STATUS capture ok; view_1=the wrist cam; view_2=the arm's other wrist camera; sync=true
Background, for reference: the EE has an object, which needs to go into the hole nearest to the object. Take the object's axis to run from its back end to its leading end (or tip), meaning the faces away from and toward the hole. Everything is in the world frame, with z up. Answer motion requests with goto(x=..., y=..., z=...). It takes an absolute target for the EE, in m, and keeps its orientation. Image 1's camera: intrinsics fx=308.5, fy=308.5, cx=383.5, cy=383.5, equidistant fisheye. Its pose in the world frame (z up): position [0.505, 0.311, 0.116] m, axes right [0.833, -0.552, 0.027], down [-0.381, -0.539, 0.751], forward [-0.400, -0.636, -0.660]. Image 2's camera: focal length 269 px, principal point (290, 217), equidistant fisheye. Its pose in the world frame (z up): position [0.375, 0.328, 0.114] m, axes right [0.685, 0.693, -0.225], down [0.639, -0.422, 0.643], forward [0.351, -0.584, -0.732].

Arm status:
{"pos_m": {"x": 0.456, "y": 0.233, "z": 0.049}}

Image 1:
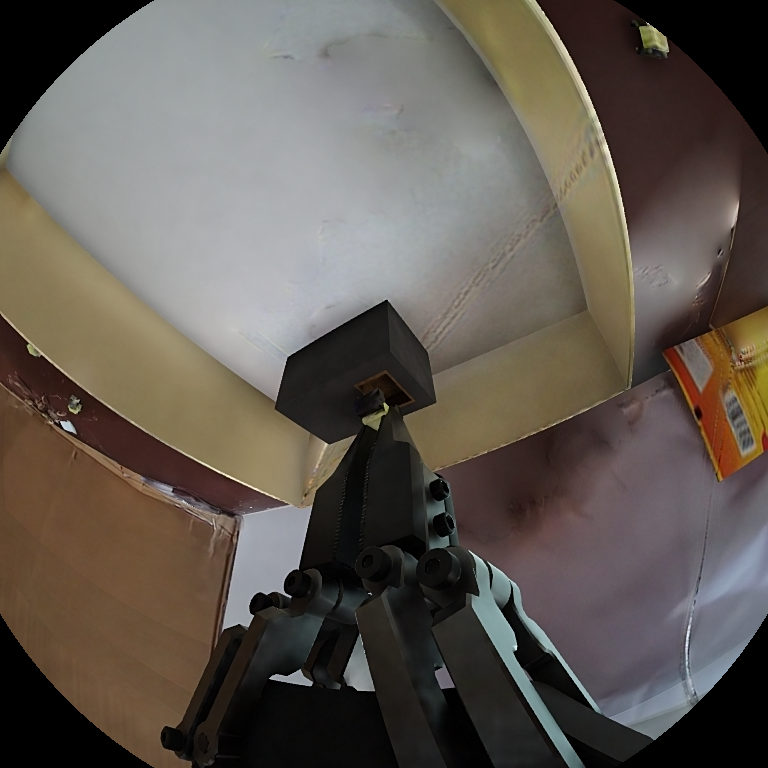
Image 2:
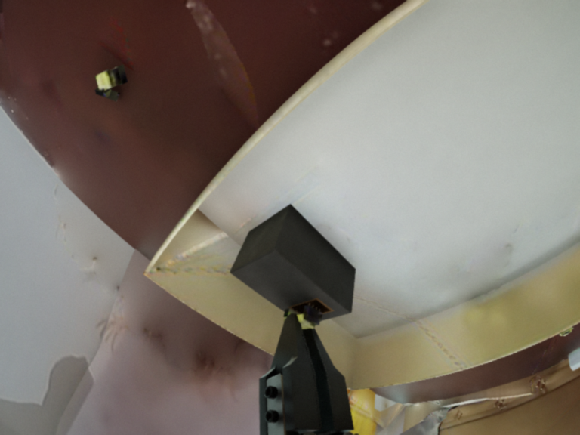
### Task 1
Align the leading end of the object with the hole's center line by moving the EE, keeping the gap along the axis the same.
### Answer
goto(x=0.460, y=0.233, z=0.049)
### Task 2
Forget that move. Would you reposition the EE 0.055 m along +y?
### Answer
goto(x=0.456, y=0.288, z=0.049)
